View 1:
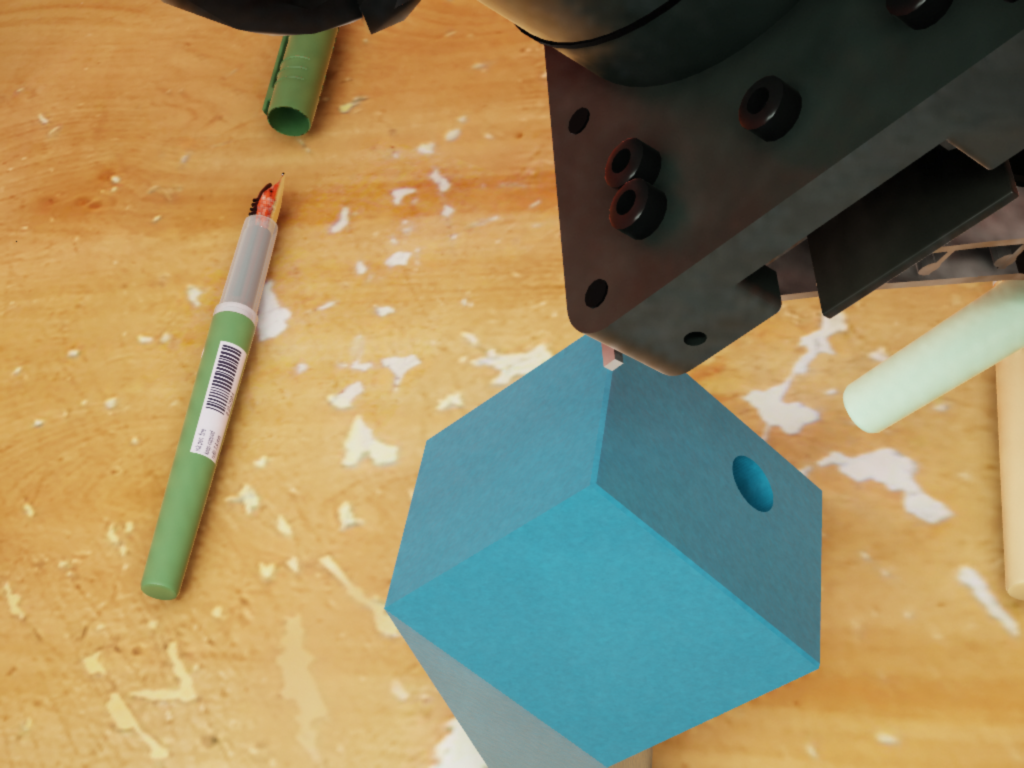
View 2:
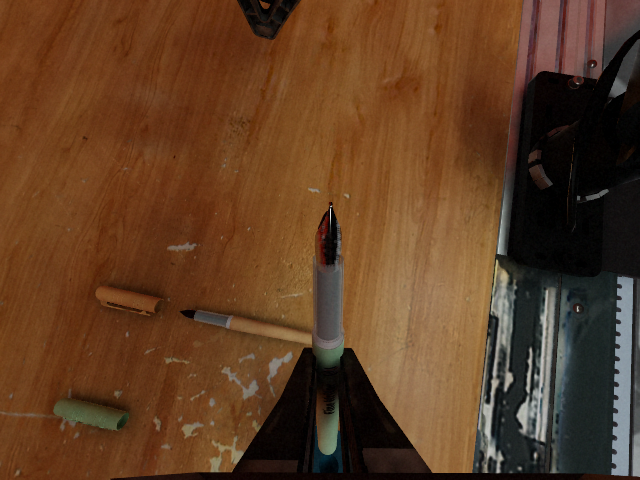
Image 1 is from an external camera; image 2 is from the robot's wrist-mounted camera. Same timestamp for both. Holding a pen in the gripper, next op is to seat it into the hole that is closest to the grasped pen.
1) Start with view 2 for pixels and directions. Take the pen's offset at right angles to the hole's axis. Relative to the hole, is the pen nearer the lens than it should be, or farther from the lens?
Nearer
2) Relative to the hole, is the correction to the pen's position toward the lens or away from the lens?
Away from the lens
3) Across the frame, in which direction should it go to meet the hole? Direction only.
right
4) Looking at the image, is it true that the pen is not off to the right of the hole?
Yes
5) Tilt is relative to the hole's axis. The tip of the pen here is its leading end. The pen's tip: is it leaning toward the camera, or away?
away
